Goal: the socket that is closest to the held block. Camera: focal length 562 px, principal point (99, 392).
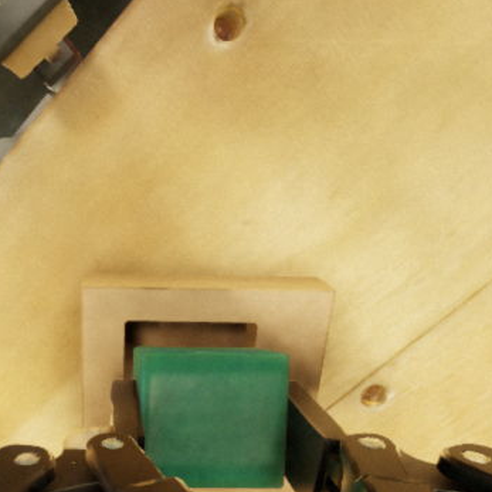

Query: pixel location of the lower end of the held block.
(195, 406)
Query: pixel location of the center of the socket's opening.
(186, 379)
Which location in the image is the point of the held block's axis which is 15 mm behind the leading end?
(205, 414)
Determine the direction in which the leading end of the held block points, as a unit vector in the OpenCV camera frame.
[-0.03, -0.12, 0.99]
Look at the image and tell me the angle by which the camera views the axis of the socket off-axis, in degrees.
23
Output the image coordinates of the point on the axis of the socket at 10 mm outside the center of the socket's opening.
(189, 391)
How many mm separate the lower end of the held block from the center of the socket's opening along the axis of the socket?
11.1 mm
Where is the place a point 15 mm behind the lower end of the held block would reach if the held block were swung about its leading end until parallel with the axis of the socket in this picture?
(201, 428)
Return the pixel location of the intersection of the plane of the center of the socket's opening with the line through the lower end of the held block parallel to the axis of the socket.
(191, 392)
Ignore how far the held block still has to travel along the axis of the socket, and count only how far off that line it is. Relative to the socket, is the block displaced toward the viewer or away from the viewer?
Away from the viewer
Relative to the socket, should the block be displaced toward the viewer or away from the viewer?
Toward the viewer
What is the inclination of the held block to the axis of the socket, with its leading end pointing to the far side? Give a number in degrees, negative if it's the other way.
+15
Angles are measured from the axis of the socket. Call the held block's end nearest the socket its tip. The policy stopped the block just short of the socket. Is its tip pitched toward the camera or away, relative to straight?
Its tip is pitched away from the camera.
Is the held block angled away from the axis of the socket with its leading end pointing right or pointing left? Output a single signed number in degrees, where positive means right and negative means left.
-9
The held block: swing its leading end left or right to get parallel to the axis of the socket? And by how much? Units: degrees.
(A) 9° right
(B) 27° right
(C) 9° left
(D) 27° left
A
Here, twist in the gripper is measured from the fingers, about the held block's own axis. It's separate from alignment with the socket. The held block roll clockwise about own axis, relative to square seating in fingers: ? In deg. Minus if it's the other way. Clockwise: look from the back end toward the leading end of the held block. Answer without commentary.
+1
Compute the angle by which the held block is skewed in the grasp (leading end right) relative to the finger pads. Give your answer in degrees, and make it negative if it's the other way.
0
